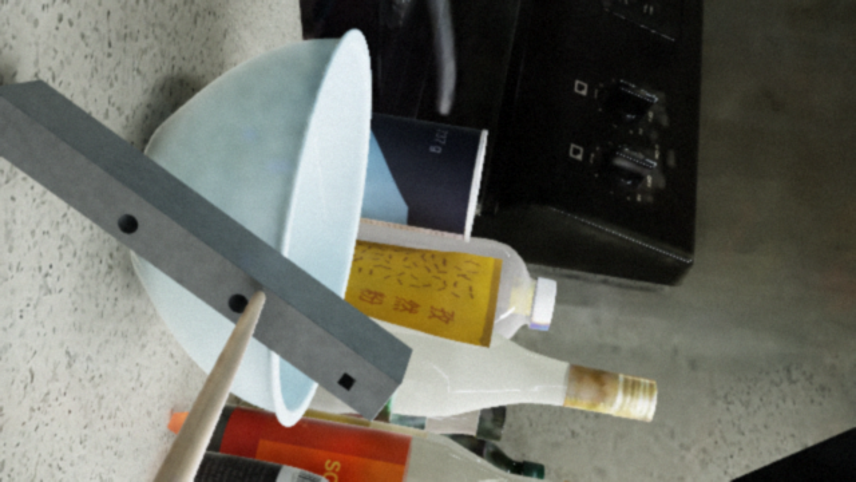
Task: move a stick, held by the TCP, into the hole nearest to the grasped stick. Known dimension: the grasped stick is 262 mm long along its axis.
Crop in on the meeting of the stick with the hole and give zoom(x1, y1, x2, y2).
zoom(220, 230, 360, 370)
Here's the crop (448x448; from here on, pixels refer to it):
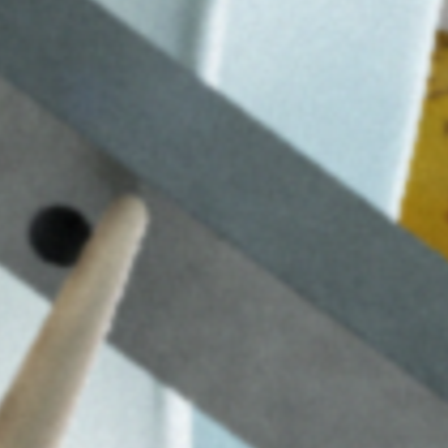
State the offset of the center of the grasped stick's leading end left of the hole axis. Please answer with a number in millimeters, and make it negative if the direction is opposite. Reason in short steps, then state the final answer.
Leading end at [130, 208], hole at [60, 235]
Gap along the axis ≈ 2.0 mm
Pushed straight in, it lands at [135, 201]
Its miss has a component of 76.8 px right
Scale that way ≈ 10.47 px/mm
Offset = 76.8 / 10.47 = 7.3 mm
=> -7.3
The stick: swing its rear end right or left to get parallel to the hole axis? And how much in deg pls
left, 8 degrees
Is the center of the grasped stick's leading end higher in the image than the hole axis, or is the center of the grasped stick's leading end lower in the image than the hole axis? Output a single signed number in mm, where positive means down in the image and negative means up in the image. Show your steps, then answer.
Leading end at [130, 208], hole at [60, 235]
Gap along the axis ≈ 2.0 mm
Pushed straight in, it lands at [135, 201]
Its miss has a component of 36.6 px up in the image
Scale that way ≈ 10.35 px/mm
Offset = 36.6 / 10.35 = 3.5 mm
=> -3.5
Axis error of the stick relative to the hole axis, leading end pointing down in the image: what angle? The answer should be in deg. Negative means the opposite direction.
0
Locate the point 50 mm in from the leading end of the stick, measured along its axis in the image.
[42, 400]
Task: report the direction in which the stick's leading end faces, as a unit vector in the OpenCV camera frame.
[-0.04, -0.24, 0.97]
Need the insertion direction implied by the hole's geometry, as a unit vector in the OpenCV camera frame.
[0.10, -0.24, 0.96]
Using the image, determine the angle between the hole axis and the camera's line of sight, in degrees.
25 degrees
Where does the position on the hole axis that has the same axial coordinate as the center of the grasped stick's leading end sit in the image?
[54, 242]
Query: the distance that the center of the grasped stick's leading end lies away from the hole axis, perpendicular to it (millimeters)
8.1 mm
